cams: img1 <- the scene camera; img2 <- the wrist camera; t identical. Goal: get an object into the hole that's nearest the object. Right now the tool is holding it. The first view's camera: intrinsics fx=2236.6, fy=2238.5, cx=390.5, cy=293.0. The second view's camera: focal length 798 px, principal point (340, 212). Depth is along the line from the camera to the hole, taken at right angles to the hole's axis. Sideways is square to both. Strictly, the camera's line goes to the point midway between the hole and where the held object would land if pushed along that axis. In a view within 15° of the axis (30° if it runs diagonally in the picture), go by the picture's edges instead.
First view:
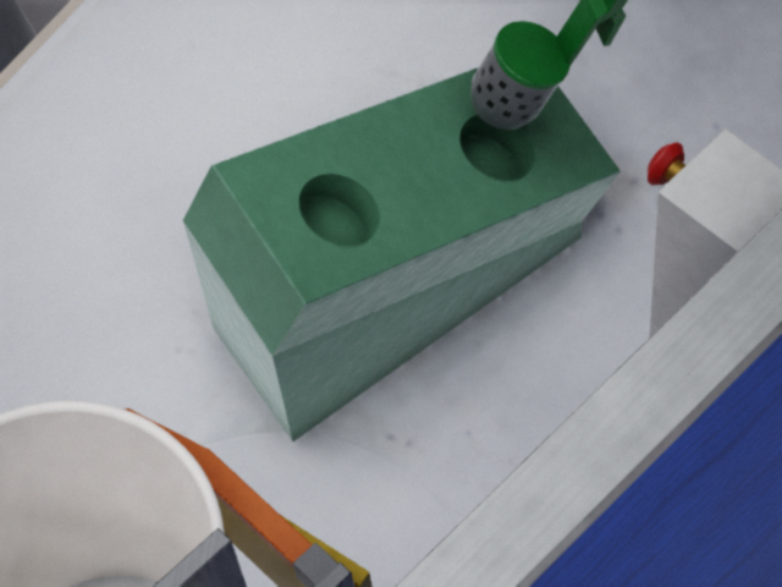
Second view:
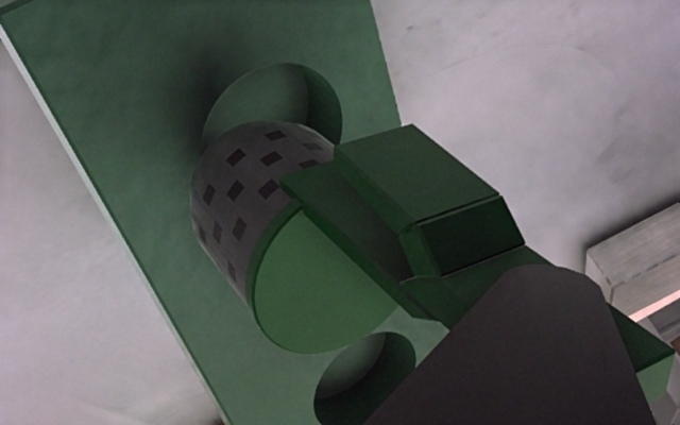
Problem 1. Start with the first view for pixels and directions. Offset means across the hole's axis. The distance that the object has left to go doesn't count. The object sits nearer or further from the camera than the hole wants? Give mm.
Further, 5.8 mm.
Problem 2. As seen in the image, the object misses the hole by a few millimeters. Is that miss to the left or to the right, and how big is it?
To the left, 7.1 mm
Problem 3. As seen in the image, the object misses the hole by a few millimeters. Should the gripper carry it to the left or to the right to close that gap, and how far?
To the right, 7.1 mm
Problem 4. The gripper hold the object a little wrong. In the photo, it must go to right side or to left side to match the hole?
Right side
